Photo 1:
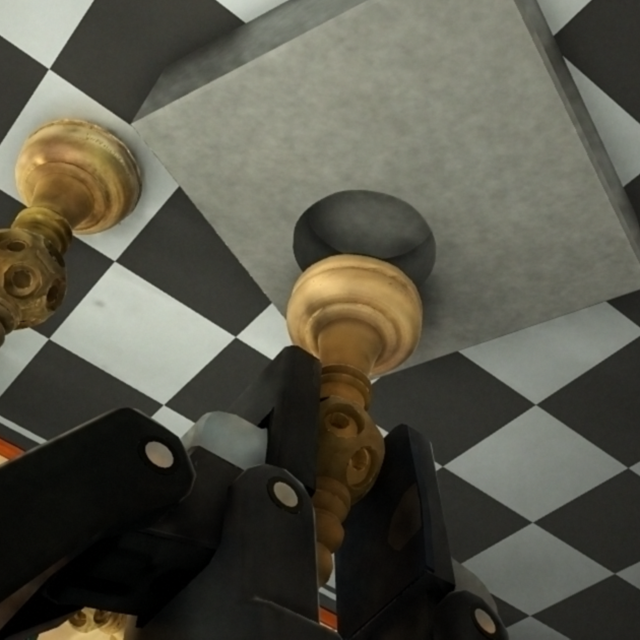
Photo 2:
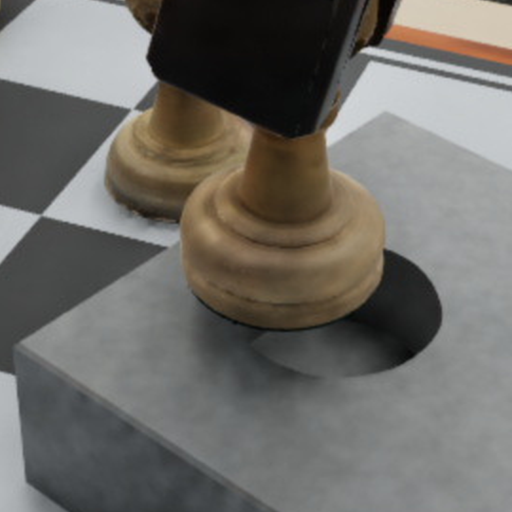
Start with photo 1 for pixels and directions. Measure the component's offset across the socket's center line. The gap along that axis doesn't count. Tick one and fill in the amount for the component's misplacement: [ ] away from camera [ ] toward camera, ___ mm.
Away from camera, 8.4 mm
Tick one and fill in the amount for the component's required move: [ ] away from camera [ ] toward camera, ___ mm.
Toward camera, 8.4 mm
